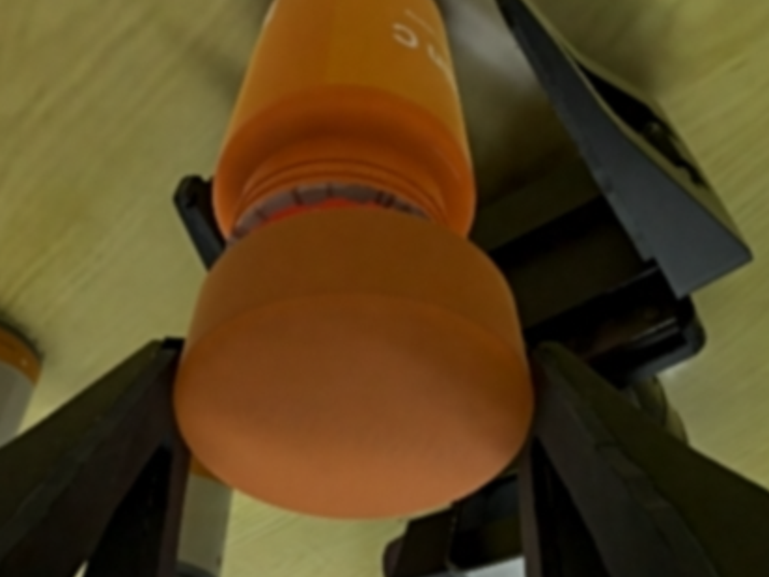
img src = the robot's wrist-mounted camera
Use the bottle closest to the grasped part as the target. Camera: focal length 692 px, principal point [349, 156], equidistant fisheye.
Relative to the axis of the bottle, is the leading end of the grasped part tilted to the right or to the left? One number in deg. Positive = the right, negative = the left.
0
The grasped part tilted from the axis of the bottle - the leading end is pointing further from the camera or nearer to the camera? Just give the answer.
Further
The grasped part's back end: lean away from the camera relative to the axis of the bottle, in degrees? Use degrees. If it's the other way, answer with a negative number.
-5
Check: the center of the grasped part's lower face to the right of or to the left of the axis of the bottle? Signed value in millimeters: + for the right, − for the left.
3.1
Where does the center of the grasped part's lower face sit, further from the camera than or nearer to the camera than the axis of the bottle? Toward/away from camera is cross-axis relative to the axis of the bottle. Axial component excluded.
Nearer
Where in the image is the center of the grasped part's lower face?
[355, 339]
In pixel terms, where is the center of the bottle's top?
[339, 277]
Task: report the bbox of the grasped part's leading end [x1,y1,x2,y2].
[195, 205, 516, 436]
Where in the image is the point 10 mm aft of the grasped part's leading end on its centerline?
[353, 387]
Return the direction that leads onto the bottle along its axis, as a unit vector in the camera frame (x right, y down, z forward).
[0.03, -0.57, 0.82]
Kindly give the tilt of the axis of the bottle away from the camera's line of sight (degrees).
45
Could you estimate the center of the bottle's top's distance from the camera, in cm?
12.0 cm
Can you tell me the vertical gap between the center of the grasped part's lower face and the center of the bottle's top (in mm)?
15.3
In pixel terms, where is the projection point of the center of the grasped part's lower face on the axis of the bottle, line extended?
[335, 345]
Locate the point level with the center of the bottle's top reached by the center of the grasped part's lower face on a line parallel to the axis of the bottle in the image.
[357, 271]
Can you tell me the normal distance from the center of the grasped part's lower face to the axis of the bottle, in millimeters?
3.5
